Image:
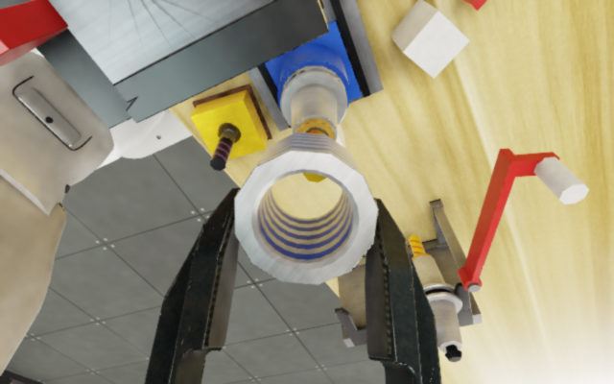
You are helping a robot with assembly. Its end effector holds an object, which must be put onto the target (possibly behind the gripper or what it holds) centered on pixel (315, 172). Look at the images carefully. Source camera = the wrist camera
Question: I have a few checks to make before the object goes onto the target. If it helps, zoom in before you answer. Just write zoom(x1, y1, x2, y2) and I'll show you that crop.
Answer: zoom(220, 110, 420, 310)
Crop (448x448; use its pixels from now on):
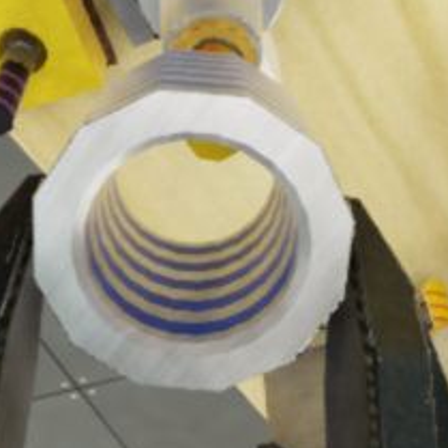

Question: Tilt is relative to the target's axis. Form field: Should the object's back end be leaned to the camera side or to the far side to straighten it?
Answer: The back end should be leaned 21.3° to the far side.

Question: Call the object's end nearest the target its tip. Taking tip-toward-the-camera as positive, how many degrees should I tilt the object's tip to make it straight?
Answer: 21.3 degrees
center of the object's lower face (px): (194, 166)
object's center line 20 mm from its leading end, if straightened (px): (194, 233)
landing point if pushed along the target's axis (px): (195, 139)
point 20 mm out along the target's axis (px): (216, 201)
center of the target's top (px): (215, 140)
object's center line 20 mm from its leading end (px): (193, 197)
